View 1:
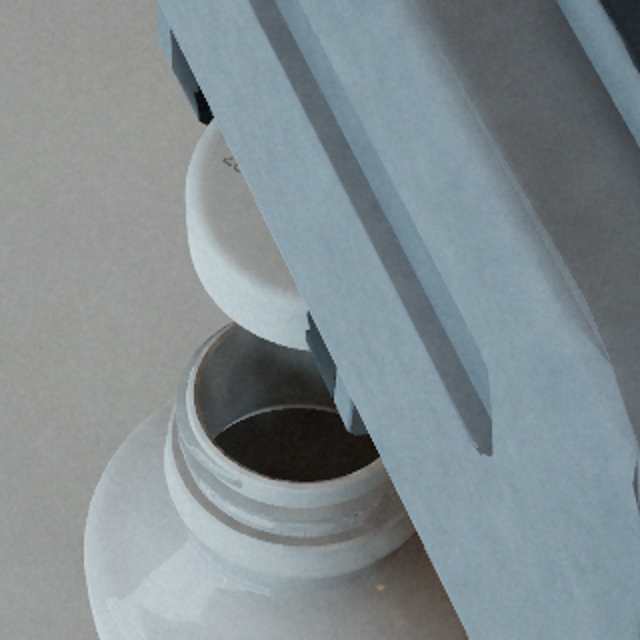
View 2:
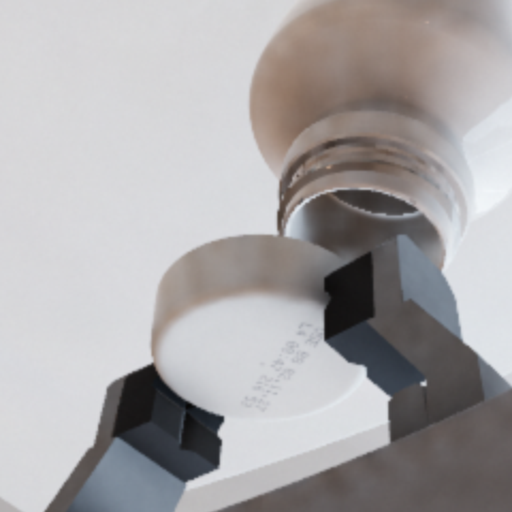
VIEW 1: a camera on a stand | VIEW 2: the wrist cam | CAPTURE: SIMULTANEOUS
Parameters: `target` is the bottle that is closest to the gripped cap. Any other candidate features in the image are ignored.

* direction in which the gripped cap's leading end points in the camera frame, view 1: [0.10, 0.39, 0.91]
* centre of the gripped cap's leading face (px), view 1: (326, 226)
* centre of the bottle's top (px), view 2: (364, 248)
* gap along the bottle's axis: 18.0 mm
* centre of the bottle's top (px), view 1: (303, 392)
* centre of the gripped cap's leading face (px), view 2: (262, 308)

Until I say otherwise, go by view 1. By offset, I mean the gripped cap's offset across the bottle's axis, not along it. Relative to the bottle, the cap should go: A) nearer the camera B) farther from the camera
A

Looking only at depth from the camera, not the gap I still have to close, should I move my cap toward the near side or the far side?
Toward the near side.
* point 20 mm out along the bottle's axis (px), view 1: (306, 305)
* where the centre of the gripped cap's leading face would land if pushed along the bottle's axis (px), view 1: (323, 306)
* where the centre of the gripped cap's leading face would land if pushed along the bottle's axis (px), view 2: (284, 240)

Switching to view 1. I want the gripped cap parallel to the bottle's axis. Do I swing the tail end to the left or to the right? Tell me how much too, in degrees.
1.1° right

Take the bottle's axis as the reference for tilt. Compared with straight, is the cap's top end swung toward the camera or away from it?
The top end is swung toward the camera.

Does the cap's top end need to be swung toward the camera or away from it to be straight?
The top end needs to be swung away from the camera.

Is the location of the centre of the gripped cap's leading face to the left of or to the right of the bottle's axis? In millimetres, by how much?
2.3 mm right
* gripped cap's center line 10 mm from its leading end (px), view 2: (261, 350)
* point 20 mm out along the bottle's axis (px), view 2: (346, 326)

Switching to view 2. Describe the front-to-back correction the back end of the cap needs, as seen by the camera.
Leaning away from the camera

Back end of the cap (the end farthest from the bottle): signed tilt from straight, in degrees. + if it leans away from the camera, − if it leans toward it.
-3.7°

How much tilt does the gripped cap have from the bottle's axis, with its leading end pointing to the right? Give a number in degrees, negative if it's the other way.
-12.1

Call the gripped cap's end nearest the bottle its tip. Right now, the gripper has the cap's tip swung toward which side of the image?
Left

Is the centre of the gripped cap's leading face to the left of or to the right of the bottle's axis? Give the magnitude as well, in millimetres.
15.3 mm left

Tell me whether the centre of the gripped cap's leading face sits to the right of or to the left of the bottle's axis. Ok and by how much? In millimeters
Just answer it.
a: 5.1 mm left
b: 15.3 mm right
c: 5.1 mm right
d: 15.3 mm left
d
